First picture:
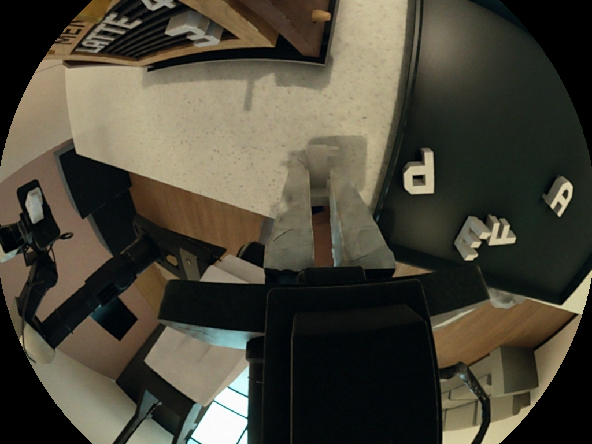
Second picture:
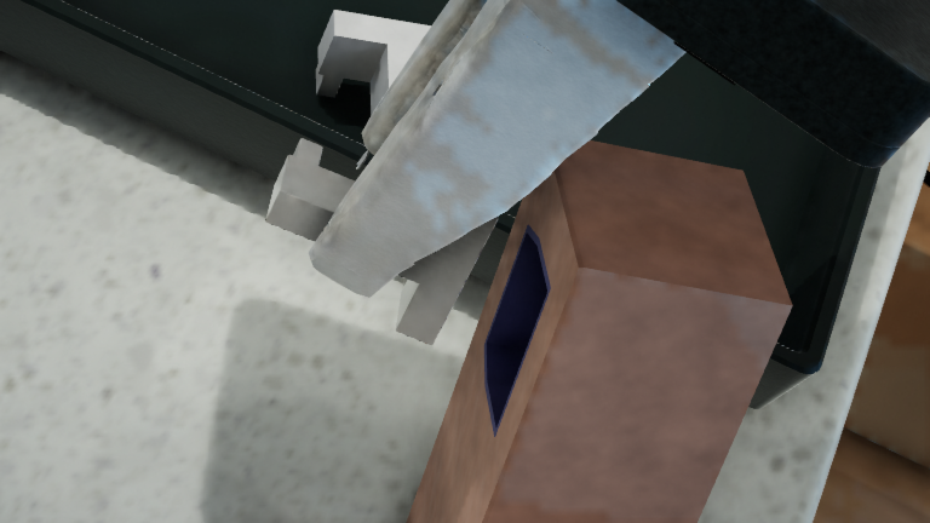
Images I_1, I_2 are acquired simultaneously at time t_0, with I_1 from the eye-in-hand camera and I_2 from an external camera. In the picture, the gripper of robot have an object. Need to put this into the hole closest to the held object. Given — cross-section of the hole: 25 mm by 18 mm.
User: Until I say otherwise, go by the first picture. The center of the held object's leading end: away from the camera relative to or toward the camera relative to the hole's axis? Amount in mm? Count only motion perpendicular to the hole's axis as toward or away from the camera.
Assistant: Toward, 4.4 mm

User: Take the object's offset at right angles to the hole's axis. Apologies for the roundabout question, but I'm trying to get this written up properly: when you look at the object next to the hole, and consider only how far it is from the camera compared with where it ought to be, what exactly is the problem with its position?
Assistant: It's too close to the camera

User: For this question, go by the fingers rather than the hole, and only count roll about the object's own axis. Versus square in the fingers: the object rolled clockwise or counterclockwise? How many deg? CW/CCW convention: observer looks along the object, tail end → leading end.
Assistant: Counterclockwise, 1°

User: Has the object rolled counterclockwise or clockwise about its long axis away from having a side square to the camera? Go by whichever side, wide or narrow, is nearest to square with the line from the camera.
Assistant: Counterclockwise

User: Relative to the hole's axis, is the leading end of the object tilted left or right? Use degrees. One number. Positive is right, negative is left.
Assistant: -10

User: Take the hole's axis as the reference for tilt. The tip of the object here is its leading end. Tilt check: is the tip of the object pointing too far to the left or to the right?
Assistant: left

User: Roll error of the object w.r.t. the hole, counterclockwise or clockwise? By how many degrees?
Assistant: 0°

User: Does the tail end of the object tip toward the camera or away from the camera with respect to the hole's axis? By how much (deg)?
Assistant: Toward, 7°

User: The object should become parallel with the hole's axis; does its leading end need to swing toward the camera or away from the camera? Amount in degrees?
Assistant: Toward, 7°

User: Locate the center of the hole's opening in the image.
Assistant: x=307, y=205

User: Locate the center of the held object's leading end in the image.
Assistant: x=321, y=194

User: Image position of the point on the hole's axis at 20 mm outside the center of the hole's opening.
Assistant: x=300, y=175

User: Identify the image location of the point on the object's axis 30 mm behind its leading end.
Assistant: x=322, y=145

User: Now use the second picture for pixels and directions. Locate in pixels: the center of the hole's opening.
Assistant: x=513, y=324

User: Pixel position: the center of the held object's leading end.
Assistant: x=468, y=254

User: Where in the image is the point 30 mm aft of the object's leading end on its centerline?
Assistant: x=279, y=177

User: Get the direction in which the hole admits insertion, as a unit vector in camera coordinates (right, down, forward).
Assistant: [0.95, 0.17, 0.25]

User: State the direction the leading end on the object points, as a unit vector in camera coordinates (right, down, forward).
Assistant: [0.91, 0.37, 0.16]

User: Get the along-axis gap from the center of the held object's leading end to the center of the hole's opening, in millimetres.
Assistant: 7.1 mm

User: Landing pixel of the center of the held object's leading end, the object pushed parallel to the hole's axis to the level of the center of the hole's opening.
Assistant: x=513, y=262

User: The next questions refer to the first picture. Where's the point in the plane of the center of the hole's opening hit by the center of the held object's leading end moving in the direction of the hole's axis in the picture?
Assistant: x=323, y=205

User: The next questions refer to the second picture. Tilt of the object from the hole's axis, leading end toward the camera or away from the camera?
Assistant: Toward
